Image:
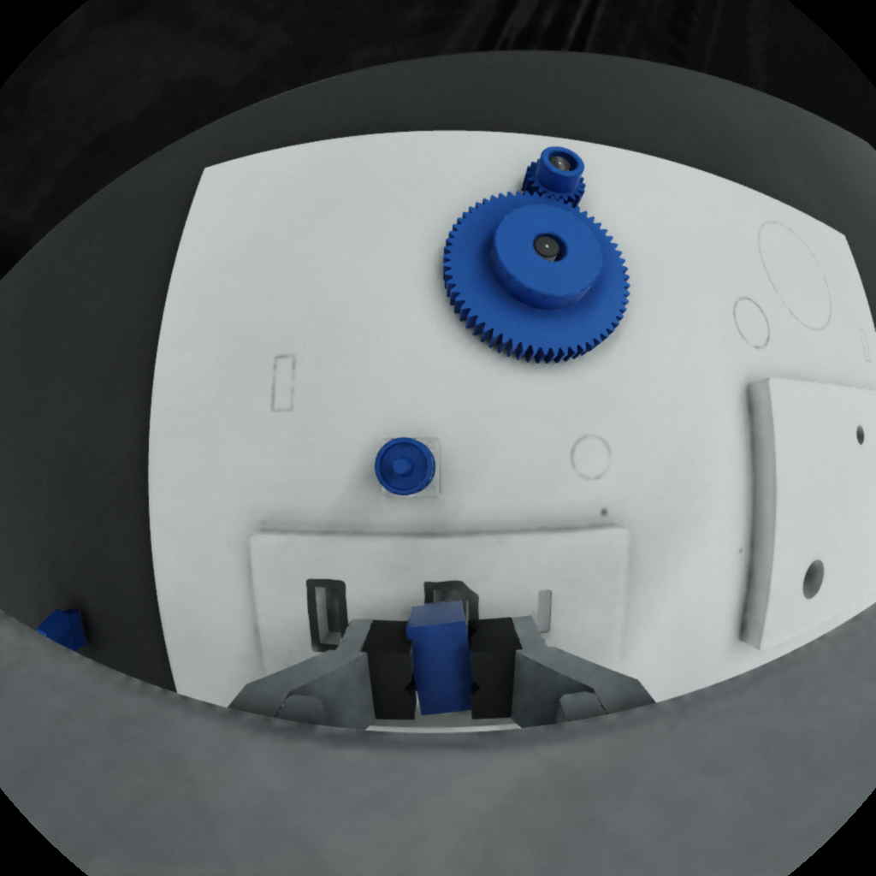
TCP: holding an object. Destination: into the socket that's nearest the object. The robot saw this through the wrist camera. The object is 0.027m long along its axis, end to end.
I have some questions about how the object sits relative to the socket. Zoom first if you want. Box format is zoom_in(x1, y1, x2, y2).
zoom_in(340, 520, 520, 700)
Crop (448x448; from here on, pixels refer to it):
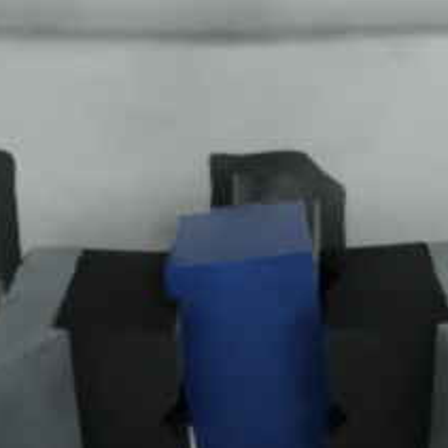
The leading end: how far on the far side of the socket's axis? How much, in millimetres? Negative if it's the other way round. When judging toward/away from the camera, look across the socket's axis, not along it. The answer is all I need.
0
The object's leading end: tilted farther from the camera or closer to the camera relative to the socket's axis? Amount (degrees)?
4.8 degrees farther
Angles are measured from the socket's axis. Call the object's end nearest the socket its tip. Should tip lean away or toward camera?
toward
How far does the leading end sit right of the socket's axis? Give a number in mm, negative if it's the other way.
-2
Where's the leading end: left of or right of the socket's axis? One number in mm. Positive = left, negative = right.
2
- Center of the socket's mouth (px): [277, 247]
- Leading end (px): [256, 275]
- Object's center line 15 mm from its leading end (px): [256, 325]
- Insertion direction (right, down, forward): [0.01, 0.09, 1.00]
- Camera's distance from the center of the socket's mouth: 11.6 cm
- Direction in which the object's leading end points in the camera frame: [0.02, 0.17, 0.99]
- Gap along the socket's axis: 9 mm
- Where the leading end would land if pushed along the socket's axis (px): [256, 247]
